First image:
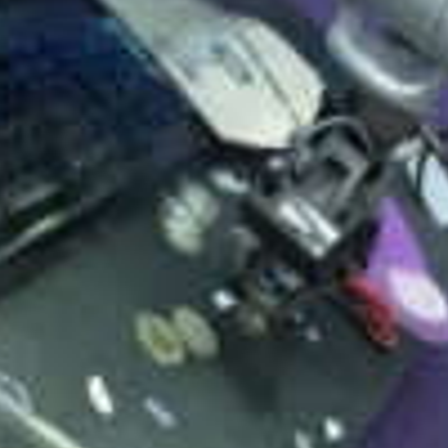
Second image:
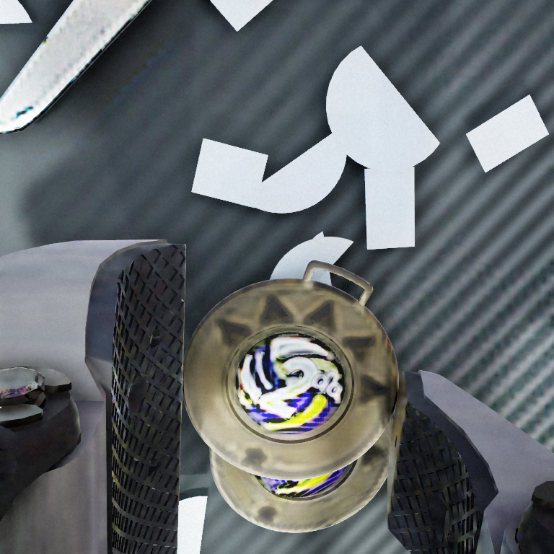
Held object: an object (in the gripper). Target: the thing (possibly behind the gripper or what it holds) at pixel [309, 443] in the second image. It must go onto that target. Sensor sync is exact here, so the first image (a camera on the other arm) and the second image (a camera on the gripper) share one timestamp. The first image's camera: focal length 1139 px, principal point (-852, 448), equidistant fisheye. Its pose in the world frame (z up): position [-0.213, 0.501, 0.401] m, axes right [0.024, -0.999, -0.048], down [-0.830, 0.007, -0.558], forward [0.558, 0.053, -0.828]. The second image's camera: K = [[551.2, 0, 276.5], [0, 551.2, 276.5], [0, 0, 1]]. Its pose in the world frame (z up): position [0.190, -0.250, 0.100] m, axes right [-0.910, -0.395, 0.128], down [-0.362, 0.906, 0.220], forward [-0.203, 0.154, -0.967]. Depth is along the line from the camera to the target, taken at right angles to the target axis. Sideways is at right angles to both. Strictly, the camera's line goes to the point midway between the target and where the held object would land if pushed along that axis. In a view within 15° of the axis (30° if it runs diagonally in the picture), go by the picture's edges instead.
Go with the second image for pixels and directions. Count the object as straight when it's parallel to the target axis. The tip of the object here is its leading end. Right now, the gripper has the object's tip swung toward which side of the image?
Right
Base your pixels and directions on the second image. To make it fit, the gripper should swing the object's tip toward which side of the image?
Left
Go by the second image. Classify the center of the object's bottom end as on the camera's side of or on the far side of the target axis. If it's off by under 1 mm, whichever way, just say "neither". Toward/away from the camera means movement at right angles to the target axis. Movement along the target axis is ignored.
Camera's side
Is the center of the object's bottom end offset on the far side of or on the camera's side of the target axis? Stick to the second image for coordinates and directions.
Camera's side
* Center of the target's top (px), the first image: (258, 320)
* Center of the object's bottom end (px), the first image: (268, 301)
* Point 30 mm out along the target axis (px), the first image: (281, 291)
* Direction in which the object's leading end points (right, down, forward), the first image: [0.13, 0.65, 0.75]
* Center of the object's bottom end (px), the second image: (293, 372)
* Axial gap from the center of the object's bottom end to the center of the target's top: 8 mm
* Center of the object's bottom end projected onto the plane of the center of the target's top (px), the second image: (287, 356)
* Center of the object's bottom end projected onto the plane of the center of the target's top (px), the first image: (262, 308)
